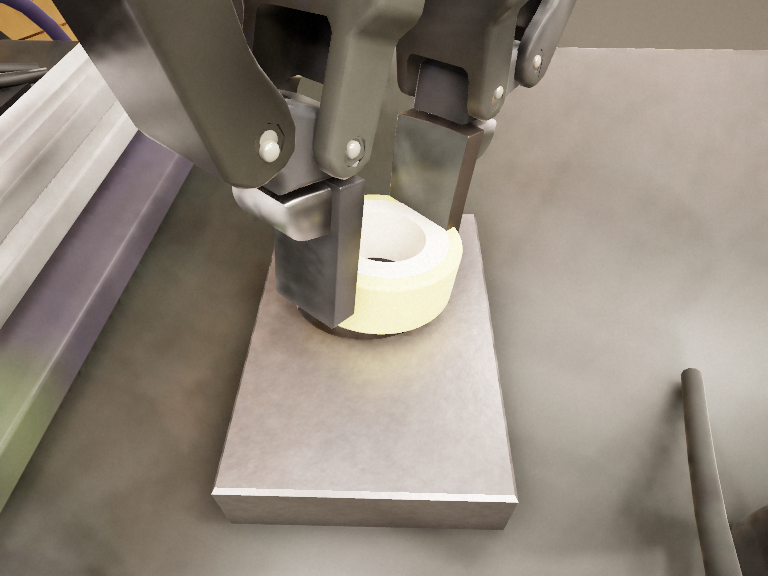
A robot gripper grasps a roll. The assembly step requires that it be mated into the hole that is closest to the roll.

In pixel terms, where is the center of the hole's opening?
(370, 281)
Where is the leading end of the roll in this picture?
(376, 281)
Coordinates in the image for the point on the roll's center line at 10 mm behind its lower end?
(381, 255)
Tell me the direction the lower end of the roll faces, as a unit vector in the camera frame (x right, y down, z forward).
[-0.13, 0.71, 0.69]
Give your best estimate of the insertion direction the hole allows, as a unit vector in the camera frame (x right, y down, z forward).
[0.00, 0.68, 0.74]
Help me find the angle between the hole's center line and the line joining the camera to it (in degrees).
43°
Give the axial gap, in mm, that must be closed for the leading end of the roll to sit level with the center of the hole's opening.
3.3 mm
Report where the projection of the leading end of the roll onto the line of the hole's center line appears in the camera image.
(370, 273)
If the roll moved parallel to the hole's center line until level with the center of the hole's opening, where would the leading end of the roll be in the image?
(376, 289)
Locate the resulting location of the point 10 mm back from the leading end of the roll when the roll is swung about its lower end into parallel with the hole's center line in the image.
(376, 256)
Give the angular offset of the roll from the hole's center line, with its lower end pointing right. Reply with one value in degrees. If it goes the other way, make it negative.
-8
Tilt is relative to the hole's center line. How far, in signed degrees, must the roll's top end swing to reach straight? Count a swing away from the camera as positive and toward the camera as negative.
-3°
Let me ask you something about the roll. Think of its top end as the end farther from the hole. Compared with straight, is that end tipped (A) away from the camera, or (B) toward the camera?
A
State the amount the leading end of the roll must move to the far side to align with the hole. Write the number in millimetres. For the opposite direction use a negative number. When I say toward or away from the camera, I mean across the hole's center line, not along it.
3.3
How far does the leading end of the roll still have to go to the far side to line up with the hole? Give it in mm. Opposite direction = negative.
3.3
